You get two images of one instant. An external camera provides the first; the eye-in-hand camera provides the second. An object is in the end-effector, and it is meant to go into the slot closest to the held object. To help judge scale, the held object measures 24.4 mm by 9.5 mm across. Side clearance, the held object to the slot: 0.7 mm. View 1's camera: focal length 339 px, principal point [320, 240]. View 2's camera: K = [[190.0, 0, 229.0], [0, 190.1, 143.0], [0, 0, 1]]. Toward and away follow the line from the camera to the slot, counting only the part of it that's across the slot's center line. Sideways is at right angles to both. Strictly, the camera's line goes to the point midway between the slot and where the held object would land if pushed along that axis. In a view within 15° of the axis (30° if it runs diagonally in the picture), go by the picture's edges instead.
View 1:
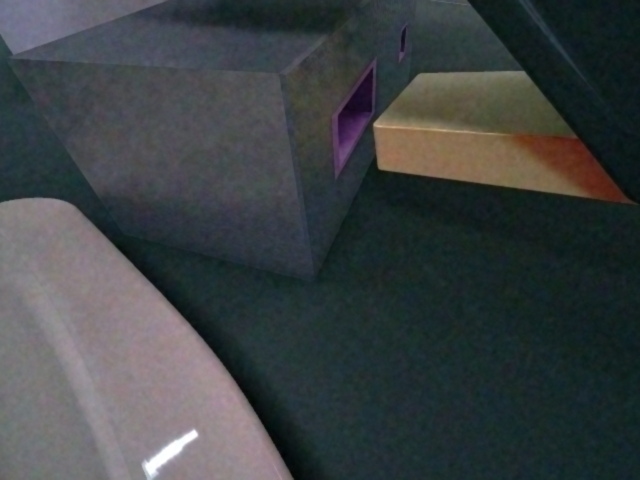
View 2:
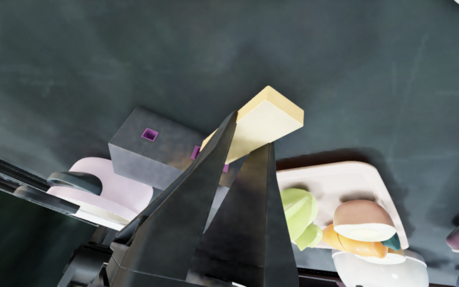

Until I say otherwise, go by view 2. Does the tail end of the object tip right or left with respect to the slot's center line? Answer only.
right
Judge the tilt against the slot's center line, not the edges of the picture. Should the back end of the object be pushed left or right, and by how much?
Left, 12.5°
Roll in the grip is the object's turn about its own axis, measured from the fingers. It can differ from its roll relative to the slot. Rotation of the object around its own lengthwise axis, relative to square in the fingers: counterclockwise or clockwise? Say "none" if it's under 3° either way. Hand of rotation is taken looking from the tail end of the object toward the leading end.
none
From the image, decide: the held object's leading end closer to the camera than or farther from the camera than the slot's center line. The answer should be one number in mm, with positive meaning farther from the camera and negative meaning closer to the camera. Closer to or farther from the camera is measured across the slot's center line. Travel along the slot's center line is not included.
0
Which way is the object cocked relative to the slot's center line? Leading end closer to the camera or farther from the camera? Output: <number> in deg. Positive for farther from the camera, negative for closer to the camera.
5.1
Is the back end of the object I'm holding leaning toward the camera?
Yes.
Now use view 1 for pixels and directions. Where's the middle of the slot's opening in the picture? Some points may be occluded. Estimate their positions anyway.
[357, 113]
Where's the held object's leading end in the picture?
[398, 119]
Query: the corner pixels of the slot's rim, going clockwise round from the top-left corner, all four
[373, 66], [371, 112], [339, 167], [337, 116]
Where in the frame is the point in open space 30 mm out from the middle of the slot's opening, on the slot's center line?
[508, 127]
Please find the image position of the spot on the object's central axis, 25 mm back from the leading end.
[534, 125]
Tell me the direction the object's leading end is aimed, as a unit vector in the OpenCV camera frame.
[-0.83, -0.23, 0.51]
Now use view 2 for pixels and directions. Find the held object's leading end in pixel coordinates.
[214, 153]
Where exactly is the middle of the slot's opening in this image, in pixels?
[211, 158]
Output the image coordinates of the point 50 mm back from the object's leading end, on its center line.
[253, 127]
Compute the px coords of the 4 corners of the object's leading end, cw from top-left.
[202, 141], [229, 154], [226, 164], [199, 151]
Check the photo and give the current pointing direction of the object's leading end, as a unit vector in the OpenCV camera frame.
[-0.51, 0.34, 0.79]
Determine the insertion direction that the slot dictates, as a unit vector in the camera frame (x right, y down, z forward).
[-0.38, 0.53, 0.76]
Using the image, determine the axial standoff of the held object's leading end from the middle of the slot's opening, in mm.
9 mm
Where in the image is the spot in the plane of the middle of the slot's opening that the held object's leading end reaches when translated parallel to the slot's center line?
[211, 158]
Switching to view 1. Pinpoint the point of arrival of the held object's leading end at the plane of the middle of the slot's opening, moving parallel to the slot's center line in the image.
[357, 115]
